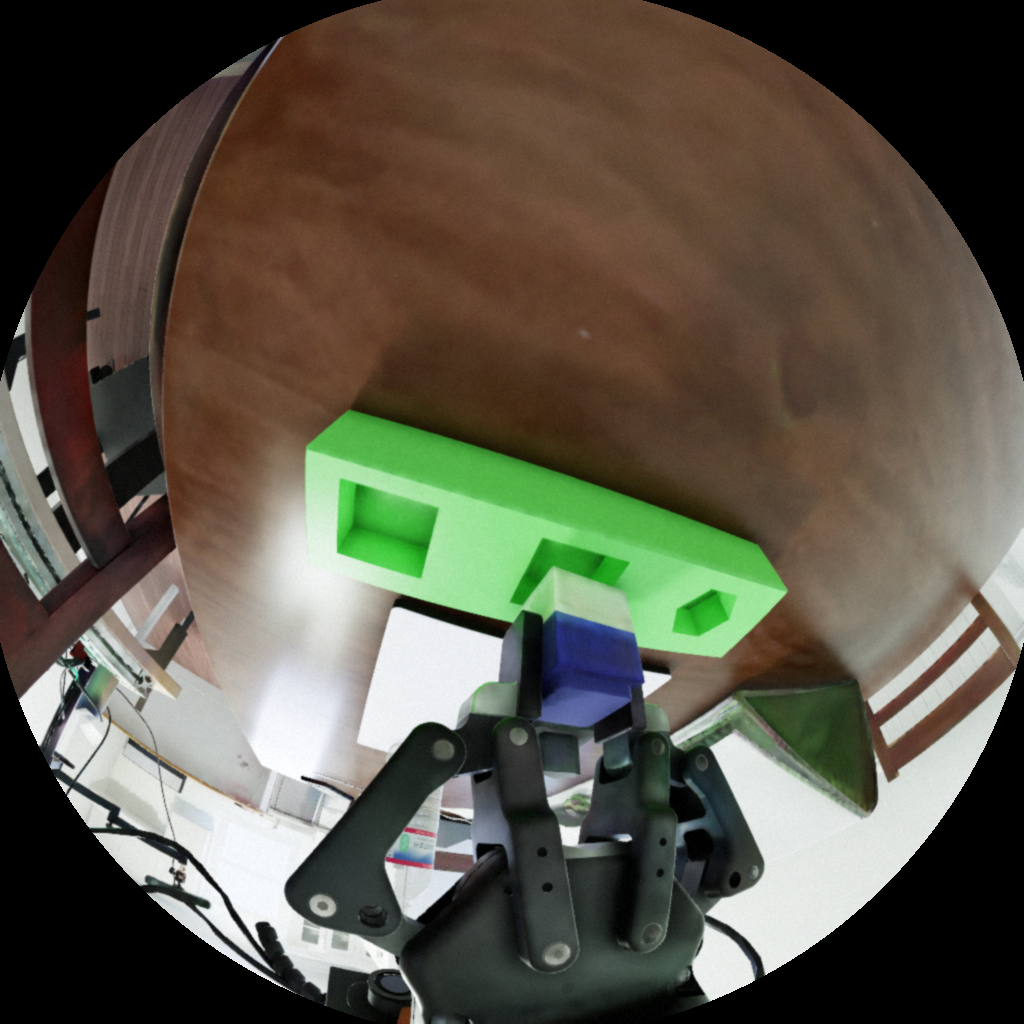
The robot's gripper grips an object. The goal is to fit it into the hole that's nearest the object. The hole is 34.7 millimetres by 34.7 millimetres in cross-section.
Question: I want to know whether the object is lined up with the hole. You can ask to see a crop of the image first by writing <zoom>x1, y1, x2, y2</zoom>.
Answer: <zoom>390, 460, 700, 770</zoom>
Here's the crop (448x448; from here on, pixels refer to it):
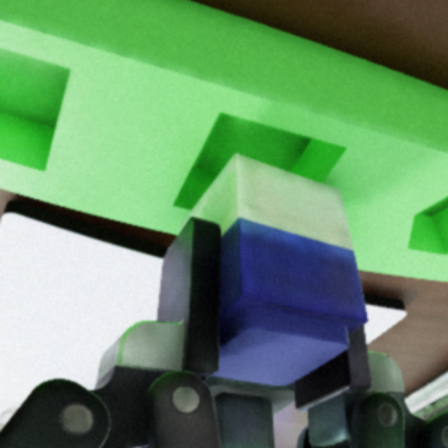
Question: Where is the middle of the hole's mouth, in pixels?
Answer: (257, 178)
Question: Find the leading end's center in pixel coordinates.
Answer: (258, 208)
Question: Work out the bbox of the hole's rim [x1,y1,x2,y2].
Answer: [172, 111, 347, 231]
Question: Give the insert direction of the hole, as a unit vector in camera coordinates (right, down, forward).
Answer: [0.03, -0.57, 0.82]
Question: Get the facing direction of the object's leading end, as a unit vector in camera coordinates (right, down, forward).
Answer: [0.04, -0.58, 0.81]
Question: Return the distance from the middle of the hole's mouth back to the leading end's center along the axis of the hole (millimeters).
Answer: 3.0 mm
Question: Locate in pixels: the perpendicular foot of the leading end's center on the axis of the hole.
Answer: (258, 187)
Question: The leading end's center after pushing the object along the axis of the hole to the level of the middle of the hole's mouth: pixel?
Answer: (257, 200)
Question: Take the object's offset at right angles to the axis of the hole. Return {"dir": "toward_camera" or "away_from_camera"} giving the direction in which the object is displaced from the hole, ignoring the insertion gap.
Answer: {"dir": "away_from_camera"}
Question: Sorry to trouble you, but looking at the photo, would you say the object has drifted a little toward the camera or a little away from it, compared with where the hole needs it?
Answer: away
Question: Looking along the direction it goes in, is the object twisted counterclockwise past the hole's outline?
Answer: No.
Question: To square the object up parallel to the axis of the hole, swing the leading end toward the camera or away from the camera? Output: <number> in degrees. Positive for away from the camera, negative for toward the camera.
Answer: 1
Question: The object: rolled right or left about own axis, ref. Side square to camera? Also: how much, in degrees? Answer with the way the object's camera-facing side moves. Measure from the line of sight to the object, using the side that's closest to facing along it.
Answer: right, 34°
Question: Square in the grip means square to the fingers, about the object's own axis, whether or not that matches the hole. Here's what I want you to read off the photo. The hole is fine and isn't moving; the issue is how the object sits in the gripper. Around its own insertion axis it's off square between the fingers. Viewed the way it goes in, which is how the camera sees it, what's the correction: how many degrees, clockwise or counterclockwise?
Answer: 3 degrees counterclockwise
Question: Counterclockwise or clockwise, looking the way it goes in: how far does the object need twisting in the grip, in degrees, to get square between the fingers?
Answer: counterclockwise, 3 degrees
